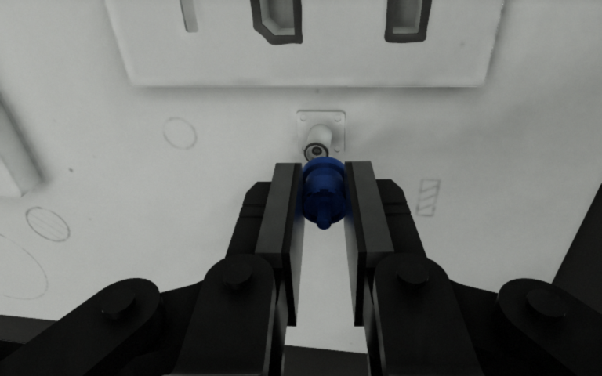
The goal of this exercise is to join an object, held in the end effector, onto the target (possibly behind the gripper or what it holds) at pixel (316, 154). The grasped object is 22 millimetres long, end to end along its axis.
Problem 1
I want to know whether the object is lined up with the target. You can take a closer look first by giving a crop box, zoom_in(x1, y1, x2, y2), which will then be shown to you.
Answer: zoom_in(280, 130, 400, 250)
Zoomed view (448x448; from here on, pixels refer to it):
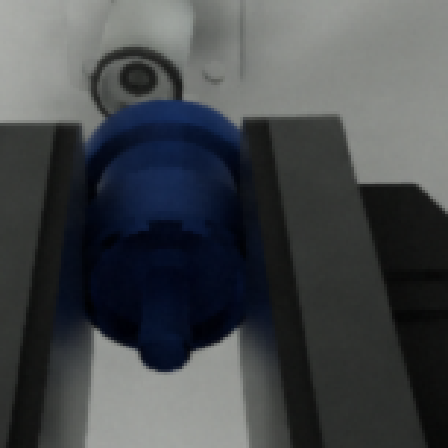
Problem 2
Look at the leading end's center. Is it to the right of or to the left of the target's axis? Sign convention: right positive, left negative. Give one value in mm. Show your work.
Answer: Leading end at [166, 171], target at [135, 91]
Gap along the axis ≈ 12.9 mm
Pushed straight on, it lands at [179, 94]
Its miss has a component of 44.2 px right
Scale that way ≈ 11.19 px/mm
Offset = 44.2 / 11.19 = 3.9 mm
Answer: 3.9
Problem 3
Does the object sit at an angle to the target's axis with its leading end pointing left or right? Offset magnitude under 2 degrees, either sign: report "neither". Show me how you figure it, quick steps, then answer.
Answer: Leading end at [166, 171]
20 mm back along its center line: [168, 333]
If it were straight, that would be at [140, 325]
The difference has a component of 29.2 px right
At about 14.4 px/mm, that's 29.2 / 14.4 = 2.0 mm
Its back end leans asin(2.0 / 20) = 6° that way, so its leading end points left
Answer: left
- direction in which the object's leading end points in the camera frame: [0.05, -0.59, 0.81]
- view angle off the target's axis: 30 degrees
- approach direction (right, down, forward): [0.14, -0.56, 0.82]
